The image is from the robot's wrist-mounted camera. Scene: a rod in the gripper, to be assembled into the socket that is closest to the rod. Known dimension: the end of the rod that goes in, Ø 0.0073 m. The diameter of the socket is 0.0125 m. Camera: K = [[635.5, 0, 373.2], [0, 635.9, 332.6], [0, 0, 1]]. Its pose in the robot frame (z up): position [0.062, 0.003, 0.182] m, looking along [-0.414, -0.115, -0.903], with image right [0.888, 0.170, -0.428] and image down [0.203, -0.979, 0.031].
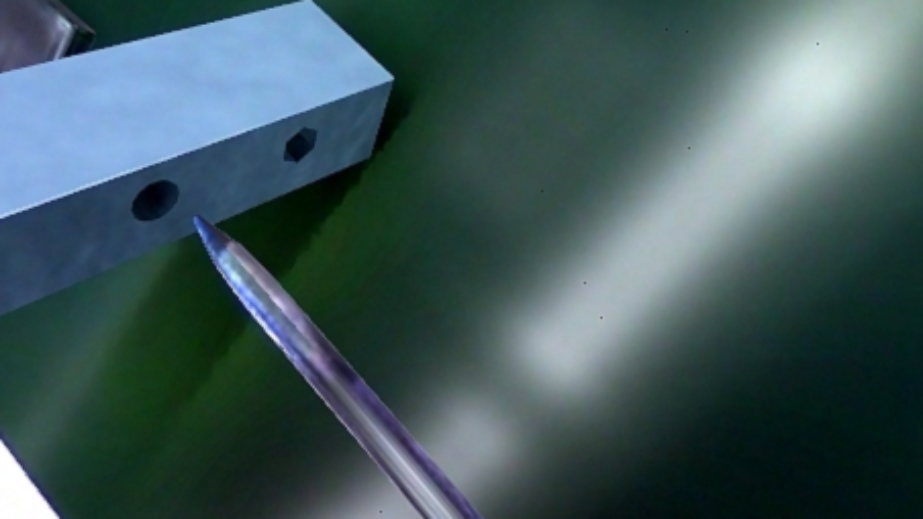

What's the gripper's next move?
Shift the rod 5 mm left. Then push it straight in.
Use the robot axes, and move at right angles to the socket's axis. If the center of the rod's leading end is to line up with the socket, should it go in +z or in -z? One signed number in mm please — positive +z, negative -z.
1
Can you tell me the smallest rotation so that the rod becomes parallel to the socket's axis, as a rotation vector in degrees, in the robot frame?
[0, 1, -1]
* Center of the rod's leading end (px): [196, 218]
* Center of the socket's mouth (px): [155, 201]
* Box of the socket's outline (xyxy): [131, 180, 179, 221]
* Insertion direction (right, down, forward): [-0.64, -0.72, 0.28]
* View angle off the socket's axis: 53 degrees
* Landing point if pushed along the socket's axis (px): [168, 185]
